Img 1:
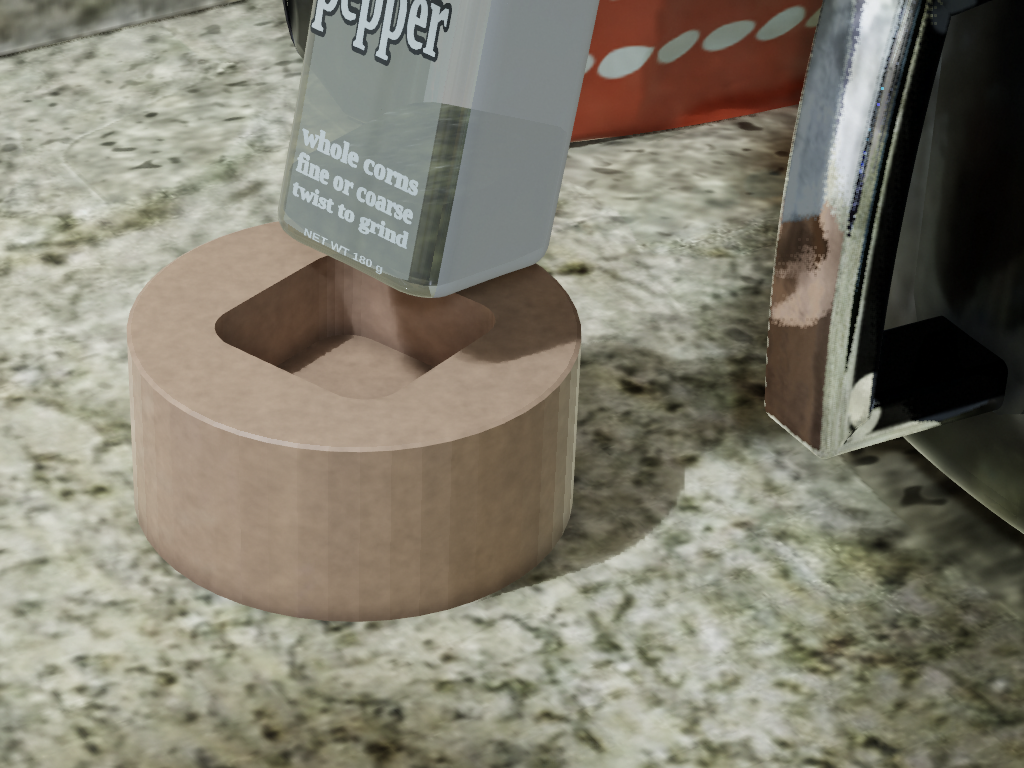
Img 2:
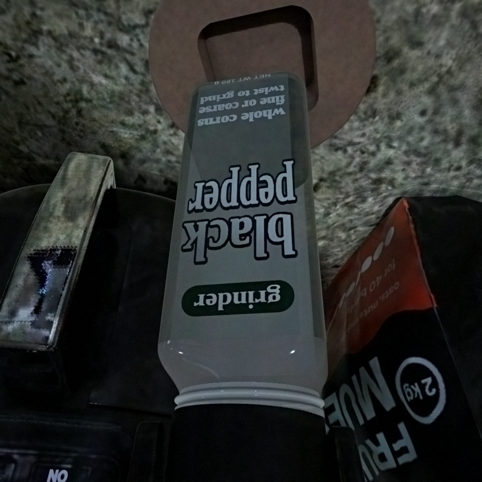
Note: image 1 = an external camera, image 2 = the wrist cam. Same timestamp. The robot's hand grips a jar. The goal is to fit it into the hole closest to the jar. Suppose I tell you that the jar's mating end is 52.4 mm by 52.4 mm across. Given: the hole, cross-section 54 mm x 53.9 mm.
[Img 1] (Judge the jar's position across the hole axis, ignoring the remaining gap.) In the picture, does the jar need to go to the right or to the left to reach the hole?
It needs to go to the left.
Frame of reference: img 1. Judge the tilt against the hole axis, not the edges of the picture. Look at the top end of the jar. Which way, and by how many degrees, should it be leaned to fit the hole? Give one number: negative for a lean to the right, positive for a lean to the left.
+9°
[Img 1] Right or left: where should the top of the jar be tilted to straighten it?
left
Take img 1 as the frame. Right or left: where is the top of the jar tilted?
right
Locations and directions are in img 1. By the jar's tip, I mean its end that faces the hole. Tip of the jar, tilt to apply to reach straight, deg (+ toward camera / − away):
-6°
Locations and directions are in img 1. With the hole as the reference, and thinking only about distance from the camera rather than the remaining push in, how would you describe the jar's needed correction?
Closer to the camera
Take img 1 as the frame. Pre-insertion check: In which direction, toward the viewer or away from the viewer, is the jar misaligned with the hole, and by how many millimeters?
Away from the viewer, 6.0 mm
